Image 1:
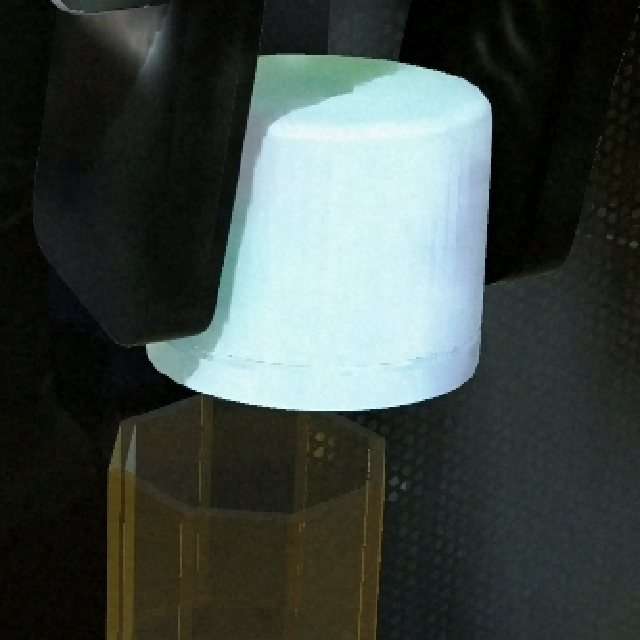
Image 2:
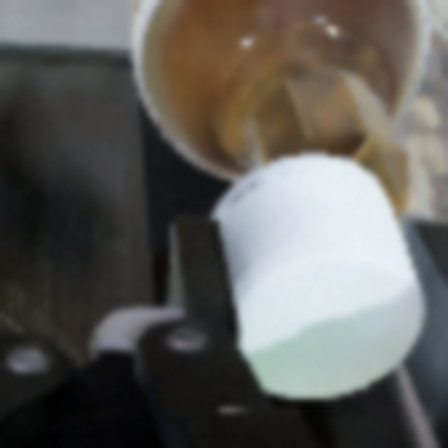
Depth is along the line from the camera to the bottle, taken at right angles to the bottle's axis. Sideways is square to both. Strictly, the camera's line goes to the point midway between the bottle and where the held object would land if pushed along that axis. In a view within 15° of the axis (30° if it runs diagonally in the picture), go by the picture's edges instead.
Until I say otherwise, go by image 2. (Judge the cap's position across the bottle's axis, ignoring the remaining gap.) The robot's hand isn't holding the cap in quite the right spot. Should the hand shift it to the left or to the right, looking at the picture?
It should shift it to the right.
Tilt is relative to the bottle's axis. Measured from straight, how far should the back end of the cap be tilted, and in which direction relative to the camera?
3.2°, toward the camera
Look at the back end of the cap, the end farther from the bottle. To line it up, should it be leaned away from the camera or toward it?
Toward it
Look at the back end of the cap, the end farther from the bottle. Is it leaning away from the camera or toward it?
Away
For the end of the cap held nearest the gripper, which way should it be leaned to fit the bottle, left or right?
right
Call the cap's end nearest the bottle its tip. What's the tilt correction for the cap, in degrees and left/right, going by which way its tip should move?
4.2° left
